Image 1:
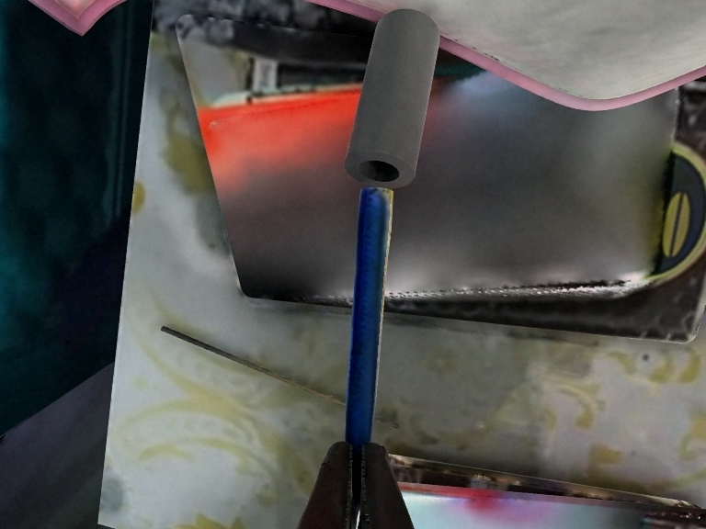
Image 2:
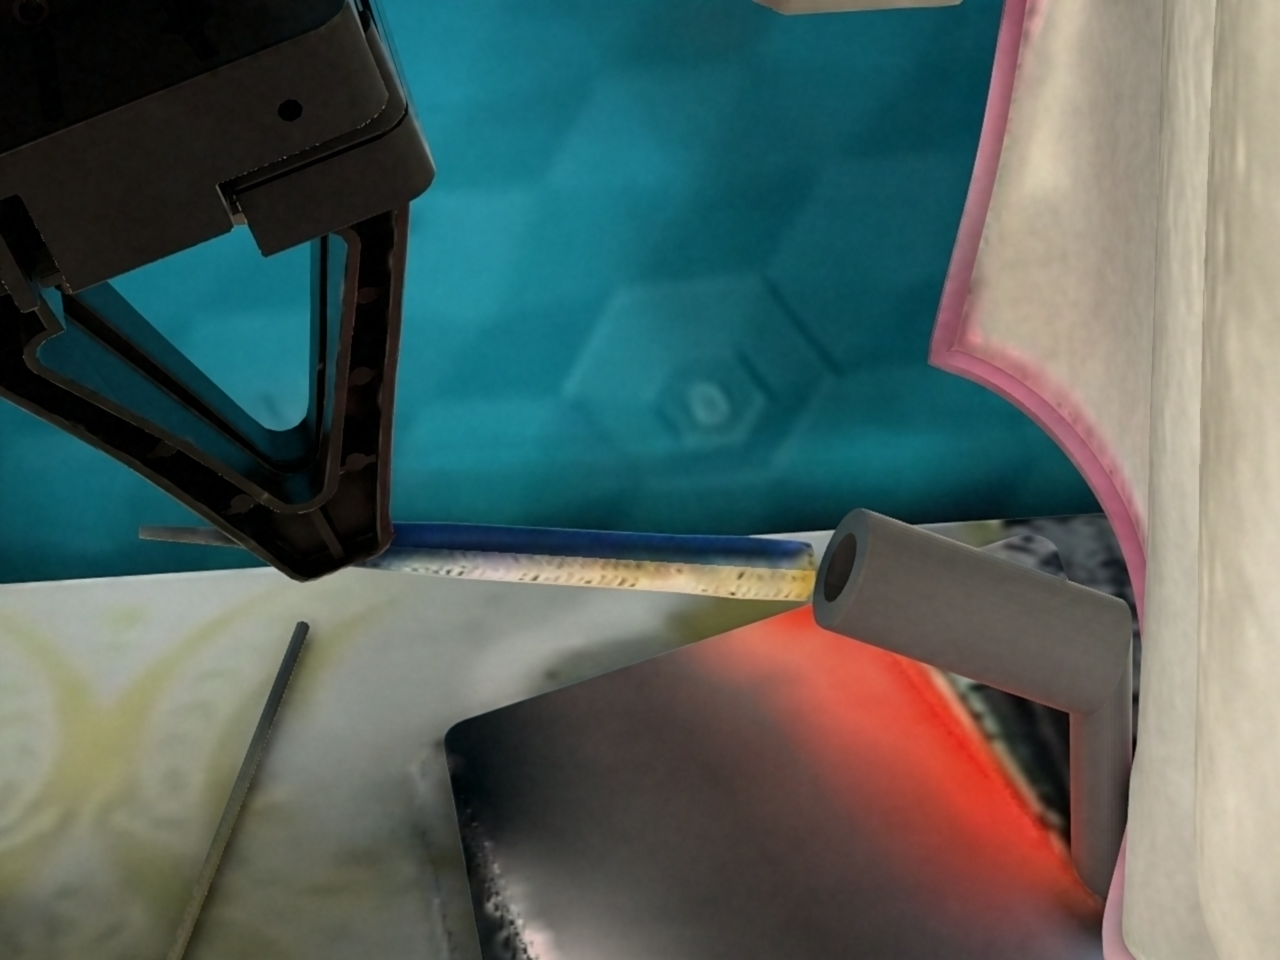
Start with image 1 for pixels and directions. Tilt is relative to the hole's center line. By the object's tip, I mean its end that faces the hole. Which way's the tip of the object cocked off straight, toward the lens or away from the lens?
Toward
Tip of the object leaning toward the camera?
Yes
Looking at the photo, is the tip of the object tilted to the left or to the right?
To the left.
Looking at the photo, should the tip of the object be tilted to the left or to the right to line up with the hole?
To the right.
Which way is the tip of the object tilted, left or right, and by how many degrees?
Left, 7 degrees
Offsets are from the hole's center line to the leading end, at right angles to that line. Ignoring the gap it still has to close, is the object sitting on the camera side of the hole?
No
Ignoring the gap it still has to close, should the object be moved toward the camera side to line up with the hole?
Yes
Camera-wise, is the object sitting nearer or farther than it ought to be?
farther
